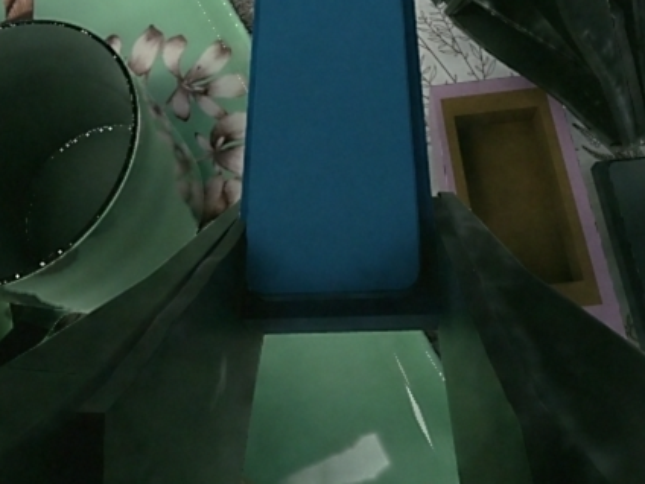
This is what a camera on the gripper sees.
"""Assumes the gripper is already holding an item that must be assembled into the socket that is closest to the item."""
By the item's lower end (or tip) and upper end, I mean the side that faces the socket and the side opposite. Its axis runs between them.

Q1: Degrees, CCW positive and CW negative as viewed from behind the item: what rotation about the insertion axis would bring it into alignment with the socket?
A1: 4.0°

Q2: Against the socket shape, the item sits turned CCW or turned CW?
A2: CW

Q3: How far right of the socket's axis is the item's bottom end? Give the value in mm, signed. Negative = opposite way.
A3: -52.5

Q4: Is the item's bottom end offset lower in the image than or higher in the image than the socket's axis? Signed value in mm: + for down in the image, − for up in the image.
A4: 25.0

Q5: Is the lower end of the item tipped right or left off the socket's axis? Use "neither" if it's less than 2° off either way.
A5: neither

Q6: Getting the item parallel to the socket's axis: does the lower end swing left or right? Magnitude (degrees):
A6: 0.6° left

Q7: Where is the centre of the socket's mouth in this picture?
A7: [514, 192]

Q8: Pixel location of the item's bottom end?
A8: [345, 160]

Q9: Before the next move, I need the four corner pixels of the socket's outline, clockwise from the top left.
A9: [453, 115], [538, 106], [584, 280], [486, 290]

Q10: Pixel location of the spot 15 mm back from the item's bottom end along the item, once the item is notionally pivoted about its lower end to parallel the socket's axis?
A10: [337, 133]

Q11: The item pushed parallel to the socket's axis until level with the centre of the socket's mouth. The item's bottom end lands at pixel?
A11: [374, 265]
